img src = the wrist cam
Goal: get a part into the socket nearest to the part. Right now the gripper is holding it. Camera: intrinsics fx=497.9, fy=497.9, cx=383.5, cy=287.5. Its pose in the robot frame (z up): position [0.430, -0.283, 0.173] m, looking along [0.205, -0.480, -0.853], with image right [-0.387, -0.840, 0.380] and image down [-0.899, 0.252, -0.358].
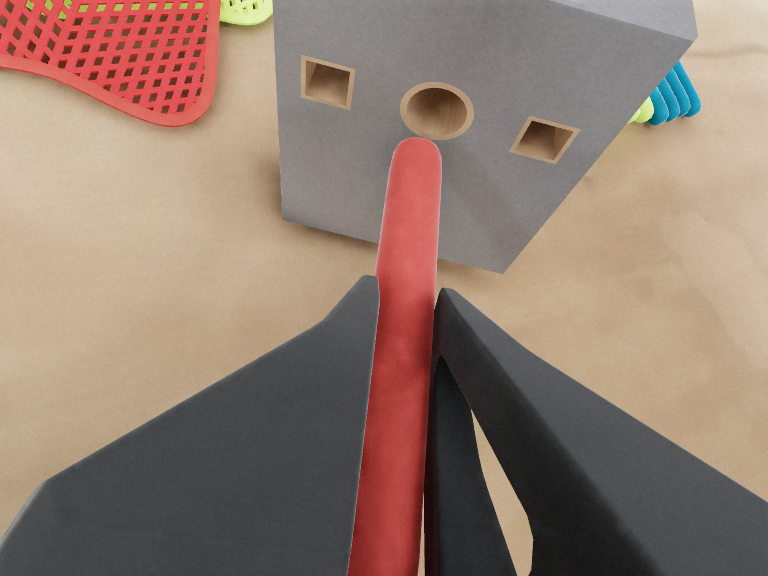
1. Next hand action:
Tilt the part's tail end 5° left, pivoting on its leading end. Shift the part 2.9 mm right. Then slide it straight in.
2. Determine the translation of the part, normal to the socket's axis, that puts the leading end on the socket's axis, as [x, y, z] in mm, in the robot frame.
[-1.5, -2.1, 1.2]
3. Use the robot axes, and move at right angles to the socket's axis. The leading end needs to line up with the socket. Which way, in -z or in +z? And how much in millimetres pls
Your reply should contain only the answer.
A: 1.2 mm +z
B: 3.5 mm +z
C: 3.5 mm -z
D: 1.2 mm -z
A
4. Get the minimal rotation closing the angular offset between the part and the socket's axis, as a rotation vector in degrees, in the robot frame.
[-2, -2, -4]
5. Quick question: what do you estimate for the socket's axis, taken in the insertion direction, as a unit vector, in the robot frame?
[0.81, -0.59, 0.00]
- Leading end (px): (417, 152)
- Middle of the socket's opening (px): (436, 112)
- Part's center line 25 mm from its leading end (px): (409, 232)
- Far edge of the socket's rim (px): (431, 134)
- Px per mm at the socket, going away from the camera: 2.9
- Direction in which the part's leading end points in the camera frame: [0.10, -0.87, 0.47]
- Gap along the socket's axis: 14.6 mm
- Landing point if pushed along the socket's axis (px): (425, 111)
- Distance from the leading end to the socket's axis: 2.9 mm
